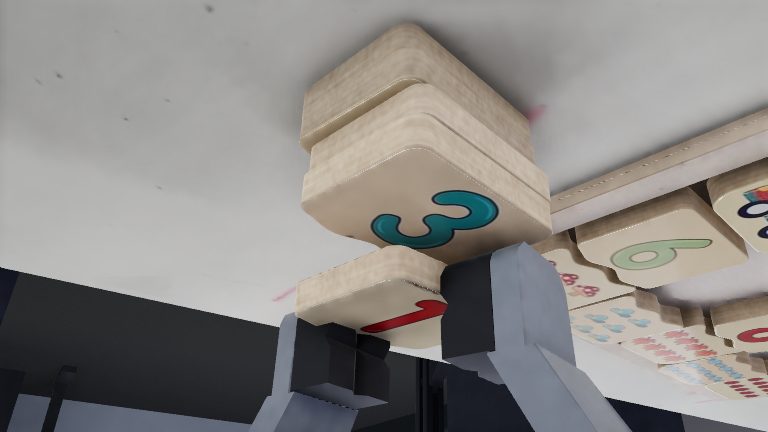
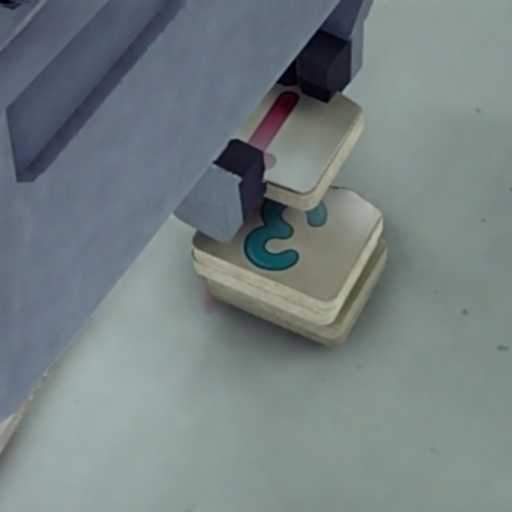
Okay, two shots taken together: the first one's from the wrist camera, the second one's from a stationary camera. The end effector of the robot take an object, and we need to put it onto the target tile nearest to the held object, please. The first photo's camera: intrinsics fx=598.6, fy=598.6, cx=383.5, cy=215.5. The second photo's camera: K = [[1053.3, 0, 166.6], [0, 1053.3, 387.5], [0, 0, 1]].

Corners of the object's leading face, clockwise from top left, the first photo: [284, 287], [396, 241], [519, 295], [410, 326]
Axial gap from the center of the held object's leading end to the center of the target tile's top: 4 mm
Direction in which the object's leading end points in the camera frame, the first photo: [-0.02, -0.89, 0.46]
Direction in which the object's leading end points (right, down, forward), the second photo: [0.20, 0.43, 0.88]
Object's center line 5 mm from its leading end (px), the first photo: [405, 316]
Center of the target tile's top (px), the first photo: [426, 224]
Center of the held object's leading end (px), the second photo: [270, 140]
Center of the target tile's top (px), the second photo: [287, 224]
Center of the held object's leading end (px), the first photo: [404, 291]
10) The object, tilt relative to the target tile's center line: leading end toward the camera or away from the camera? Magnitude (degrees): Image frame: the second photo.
Toward, 1 degree
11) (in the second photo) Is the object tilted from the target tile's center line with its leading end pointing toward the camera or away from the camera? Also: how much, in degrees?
Toward, 1 degree
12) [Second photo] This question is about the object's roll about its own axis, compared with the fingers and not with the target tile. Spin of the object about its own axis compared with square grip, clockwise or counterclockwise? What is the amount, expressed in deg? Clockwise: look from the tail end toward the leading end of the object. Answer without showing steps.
Counterclockwise, 5 degrees
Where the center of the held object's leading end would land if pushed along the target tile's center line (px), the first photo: [405, 274]
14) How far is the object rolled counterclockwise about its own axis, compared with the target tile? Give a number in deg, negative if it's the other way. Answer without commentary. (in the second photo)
-1
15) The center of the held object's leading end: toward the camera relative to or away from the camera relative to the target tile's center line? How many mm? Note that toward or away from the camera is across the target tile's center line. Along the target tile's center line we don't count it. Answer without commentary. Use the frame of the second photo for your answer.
Away, 20 mm
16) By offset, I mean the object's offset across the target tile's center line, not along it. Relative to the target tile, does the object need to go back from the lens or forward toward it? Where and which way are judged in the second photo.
Forward toward the lens, 20 mm.
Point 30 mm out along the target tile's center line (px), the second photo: [281, 138]
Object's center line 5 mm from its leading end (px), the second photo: [268, 126]
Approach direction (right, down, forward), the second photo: [0.15, 0.42, 0.90]
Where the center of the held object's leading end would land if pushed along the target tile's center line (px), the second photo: [271, 150]
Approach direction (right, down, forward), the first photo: [0.03, -0.87, 0.49]
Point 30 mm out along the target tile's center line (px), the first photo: [427, 413]
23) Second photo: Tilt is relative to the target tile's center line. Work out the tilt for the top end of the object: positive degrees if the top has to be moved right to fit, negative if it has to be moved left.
+3°
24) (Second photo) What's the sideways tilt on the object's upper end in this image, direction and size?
Left, 3°
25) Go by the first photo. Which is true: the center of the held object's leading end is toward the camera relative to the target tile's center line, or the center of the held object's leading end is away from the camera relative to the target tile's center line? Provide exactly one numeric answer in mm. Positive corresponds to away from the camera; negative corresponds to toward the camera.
20
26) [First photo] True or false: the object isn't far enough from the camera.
False
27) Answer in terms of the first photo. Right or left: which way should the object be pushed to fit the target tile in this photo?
It should be pushed to the right.
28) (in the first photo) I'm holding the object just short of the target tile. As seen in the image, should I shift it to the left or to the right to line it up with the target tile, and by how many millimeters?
To the right, 4 mm
